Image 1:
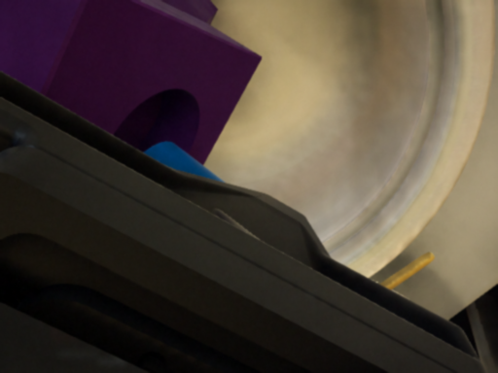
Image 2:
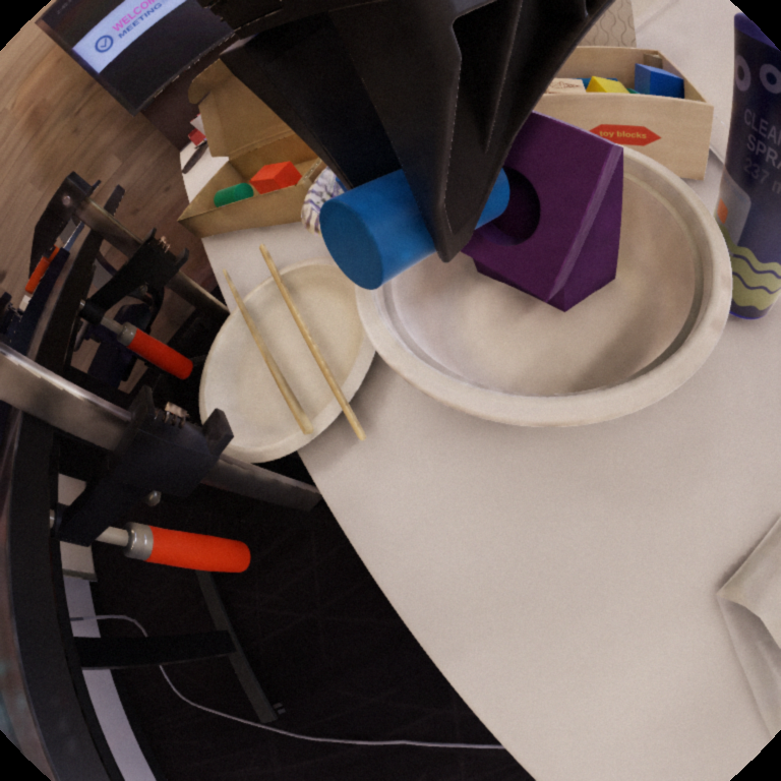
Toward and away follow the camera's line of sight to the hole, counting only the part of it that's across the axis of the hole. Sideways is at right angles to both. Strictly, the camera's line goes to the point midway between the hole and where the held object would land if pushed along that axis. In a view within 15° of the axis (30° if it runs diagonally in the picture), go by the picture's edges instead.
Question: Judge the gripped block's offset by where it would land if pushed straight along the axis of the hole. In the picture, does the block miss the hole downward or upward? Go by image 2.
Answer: It misses upward in the picture.
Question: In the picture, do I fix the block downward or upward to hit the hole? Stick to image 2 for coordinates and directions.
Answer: Fix it downward in the picture.
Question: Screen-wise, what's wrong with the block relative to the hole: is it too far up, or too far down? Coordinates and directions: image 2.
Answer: It's too far up on the screen.
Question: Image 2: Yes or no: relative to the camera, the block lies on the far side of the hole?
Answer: Yes
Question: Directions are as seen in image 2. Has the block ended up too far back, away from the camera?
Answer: Yes
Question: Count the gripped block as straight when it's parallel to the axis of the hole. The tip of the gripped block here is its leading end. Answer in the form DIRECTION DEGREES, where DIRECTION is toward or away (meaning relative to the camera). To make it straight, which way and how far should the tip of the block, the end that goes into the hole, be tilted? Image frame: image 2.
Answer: away 10
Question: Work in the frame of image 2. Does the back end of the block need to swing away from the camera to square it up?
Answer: No
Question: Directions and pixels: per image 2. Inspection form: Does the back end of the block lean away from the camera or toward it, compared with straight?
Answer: The back end leans 10° away from the camera.
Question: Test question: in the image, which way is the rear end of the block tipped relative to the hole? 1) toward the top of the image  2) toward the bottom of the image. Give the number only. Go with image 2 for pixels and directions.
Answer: 2
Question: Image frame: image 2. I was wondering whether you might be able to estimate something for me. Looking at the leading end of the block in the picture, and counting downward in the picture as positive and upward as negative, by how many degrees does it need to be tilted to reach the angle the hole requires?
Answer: +7°
